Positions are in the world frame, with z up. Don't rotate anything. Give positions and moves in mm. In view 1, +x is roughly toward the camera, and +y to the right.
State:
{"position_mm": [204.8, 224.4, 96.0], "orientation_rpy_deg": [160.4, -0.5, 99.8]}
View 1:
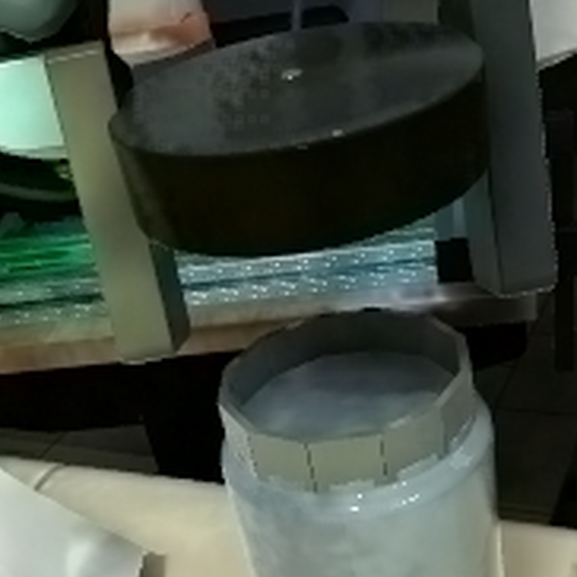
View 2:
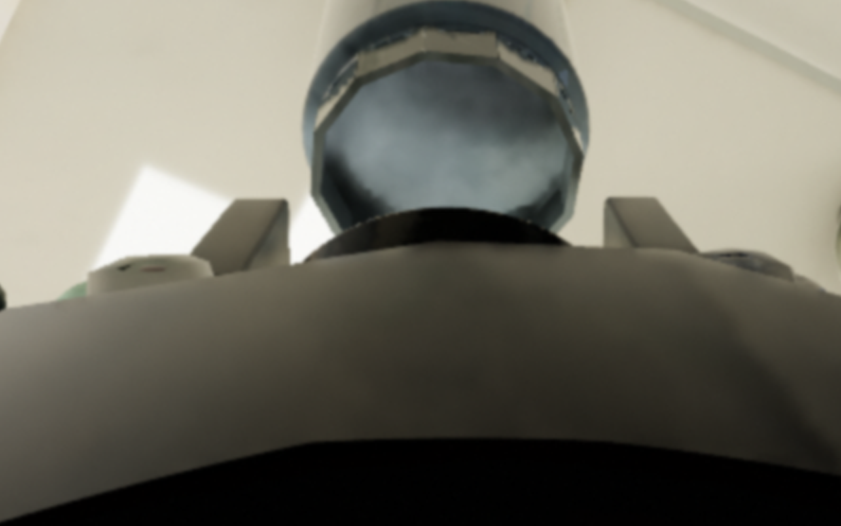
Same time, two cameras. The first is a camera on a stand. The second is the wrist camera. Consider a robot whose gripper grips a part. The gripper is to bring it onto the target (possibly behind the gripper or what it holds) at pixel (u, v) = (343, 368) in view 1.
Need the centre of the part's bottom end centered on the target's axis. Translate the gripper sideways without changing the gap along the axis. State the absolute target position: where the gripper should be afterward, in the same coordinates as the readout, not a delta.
[197.8, 223.4, 96.0]
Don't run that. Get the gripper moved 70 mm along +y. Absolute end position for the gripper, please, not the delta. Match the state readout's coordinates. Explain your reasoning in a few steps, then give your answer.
Now at [204.8, 224.4, 96.0]
Move by [0.0, 70.0, 0.0]
x: 204.8 + 0.0 = 204.8
y: 224.4 + 70.0 = 294.4
z: 96.0 + 0.0 = 96.0
So: [204.8, 294.4, 96.0]
